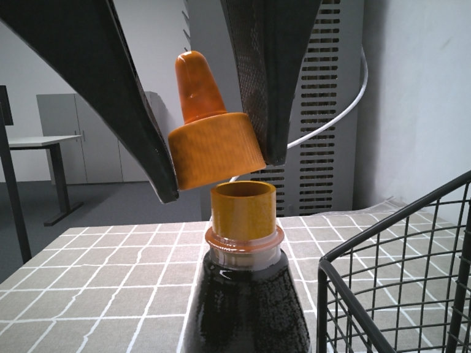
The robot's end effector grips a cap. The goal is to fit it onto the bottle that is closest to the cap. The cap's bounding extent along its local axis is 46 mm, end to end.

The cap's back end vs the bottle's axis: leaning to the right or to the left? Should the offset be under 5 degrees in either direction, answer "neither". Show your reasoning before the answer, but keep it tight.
Lower end at [223, 179]
30 mm back along its center line: [200, 97]
If it were straight, that would be at [219, 91]
The difference has a component of 20.5 px to the left
At about 2.92 px/mm, that's 20.5 / 2.92 = 7.0 mm
Its back end leans asin(7.0 / 30) = 13° that way, so its lower end points to the right
Answer: Left

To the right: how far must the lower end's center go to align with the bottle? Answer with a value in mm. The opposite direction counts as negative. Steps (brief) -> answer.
Lower end at [223, 179], bottle at [243, 188]
Gap along the axis ≈ 5.8 mm
Pushed straight on, it lands at [223, 195]
Its miss has a component of 19.4 px to the left
Scale that way ≈ 2.69 px/mm
Offset = 19.4 / 2.69 = 7.2 mm
Answer: 7.2

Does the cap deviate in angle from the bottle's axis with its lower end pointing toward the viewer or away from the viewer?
Toward

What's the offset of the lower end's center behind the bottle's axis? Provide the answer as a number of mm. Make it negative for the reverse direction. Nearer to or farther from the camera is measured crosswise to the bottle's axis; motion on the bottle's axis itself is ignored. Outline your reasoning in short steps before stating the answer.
Lower end at [223, 179], bottle at [243, 188]
Gap along the axis ≈ 5.8 mm
Pushed straight on, it lands at [223, 195]
Its miss has a component of 5.9 px toward the viewer
Scale that way ≈ 0.74 px/mm
Offset = 5.9 / 0.74 = 8.0 mm
Answer: -8.0
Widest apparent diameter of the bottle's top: 65 px
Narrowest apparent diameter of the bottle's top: 17 px
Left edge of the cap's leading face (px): [179, 191]
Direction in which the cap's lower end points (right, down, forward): [0.27, 0.96, 0.01]
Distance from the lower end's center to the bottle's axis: 10.8 mm
